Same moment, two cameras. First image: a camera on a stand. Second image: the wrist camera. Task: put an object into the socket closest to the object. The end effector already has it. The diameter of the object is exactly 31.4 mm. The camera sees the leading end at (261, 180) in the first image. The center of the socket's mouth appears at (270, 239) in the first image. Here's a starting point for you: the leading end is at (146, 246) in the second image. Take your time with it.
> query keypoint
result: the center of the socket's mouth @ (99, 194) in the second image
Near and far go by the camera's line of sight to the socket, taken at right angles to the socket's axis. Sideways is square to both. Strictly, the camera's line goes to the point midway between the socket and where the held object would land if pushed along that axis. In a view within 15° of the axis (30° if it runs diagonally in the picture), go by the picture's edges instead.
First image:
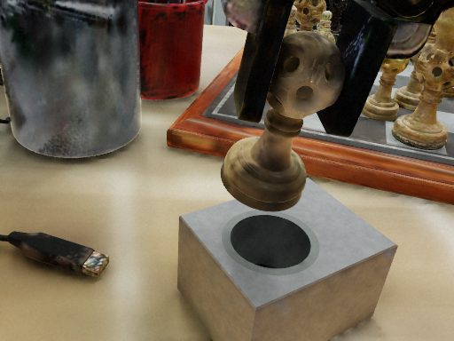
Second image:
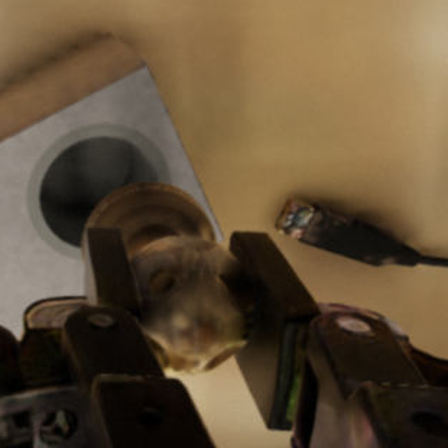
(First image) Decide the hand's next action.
Swing the object's tail end 10 deg left and 9 deg away from the camera, pivoting on its leading end. Shift the object 7 mm right and 2 mm towards the camera. Then slide it straight in.
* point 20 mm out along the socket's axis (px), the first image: (277, 198)
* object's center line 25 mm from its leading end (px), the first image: (281, 128)
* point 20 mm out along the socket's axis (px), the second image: (117, 224)
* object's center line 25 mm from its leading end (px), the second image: (164, 275)
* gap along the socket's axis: 25 mm
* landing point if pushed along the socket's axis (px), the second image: (121, 205)
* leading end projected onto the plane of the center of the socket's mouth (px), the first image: (254, 233)

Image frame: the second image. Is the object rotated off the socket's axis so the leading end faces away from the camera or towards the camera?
away

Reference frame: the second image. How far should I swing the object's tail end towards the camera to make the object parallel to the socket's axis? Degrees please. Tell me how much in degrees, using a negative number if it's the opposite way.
-13
